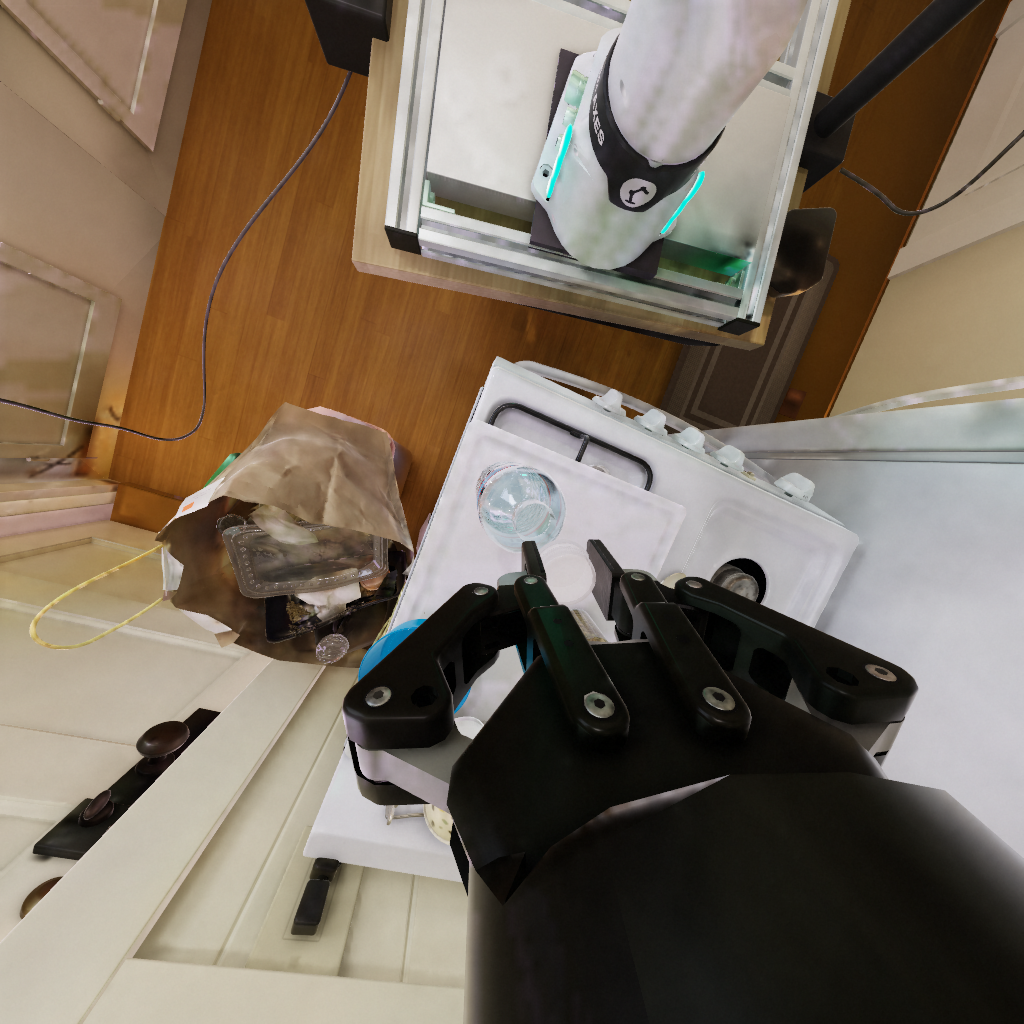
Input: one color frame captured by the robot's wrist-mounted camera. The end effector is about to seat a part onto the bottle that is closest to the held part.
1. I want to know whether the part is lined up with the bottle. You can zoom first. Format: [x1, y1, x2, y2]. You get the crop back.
[460, 460, 610, 610]
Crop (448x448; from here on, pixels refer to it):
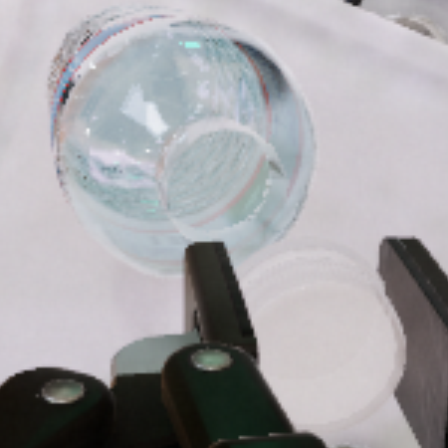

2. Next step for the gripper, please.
Tilt the part's back end 5 deg right and 9 deg up in the image, pivoting on its leading end. Shift the part 5.5 mm left and 14.0 mm up in the image. Then slide it straight on.
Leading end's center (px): (302,316)
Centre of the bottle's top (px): (227,191)
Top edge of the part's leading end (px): (307,236)
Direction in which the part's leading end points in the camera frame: [-0.05, -0.32, 0.95]
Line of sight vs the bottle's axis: 16 deg
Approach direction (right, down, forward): [-0.13, -0.16, 0.98]
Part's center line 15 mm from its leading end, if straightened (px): (329,348)
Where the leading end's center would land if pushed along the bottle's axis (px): (254,259)
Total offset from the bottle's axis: 15.0 mm
